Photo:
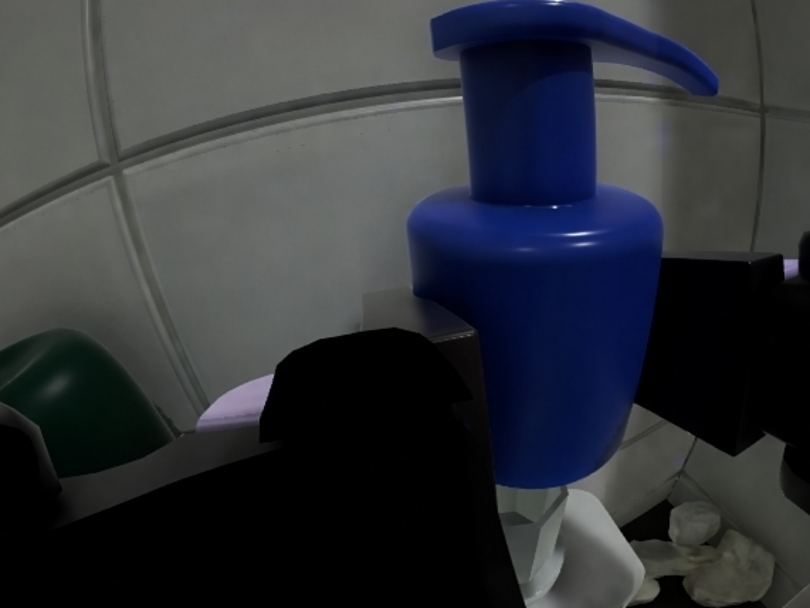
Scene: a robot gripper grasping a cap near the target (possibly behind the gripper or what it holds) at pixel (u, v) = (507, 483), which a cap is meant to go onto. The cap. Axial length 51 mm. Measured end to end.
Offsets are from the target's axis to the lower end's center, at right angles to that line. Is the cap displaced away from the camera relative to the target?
No

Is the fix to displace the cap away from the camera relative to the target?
Yes

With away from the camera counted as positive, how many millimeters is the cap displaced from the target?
-4 mm

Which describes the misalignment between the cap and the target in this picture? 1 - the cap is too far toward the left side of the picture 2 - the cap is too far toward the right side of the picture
2

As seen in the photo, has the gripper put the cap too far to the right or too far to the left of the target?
It has put it too far to the right.
